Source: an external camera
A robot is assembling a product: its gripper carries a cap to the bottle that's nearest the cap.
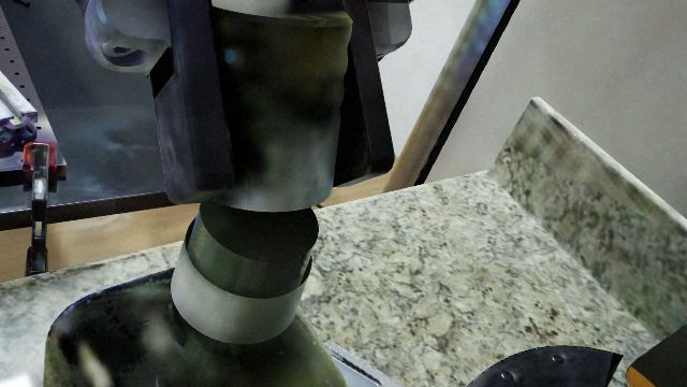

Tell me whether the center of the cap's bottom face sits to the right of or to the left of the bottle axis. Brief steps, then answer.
Lower end at (262, 181), bottle at (260, 216)
Gap along the axis ≈ 8.8 mm
Pushed straight on, it lands at (253, 210)
Its miss has a component of 8.9 px to the left
Scale that way ≈ 4.44 px/mm
Offset = 8.9 / 4.44 = 2.0 mm
=> left

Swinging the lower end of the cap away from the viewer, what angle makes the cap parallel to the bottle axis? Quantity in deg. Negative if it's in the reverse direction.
16

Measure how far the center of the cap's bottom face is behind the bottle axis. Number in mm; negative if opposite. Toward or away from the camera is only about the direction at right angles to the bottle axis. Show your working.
Lower end at (262, 181), bottle at (260, 216)
Gap along the axis ≈ 8.8 mm
Pushed straight on, it lands at (253, 210)
Its miss has a component of 3.7 px away from the viewer
Scale that way ≈ 2.94 px/mm
Offset = 3.7 / 2.94 = 1.3 mm
=> 1.3

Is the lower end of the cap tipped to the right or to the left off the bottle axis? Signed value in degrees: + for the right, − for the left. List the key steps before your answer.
Lower end at (262, 181)
30 mm back along its center line: (273, 44)
If it were straight, that would be at (300, 65)
The difference has a component of 33.6 px to the left
At about 5.16 px/mm, that's 33.6 / 5.16 = 6.5 mm
Its tail end leans asin(6.5 / 30) = 13° that way, so its lower end points to the right
=> 13

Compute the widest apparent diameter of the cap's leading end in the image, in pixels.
142

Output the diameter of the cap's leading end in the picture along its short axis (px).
54

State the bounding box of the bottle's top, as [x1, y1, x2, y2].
[199, 176, 318, 262]

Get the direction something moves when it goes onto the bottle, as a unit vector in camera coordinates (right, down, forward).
[-0.31, 0.73, 0.61]

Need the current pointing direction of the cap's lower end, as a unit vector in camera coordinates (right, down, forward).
[-0.12, 0.91, 0.39]

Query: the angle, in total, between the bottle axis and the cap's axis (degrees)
20
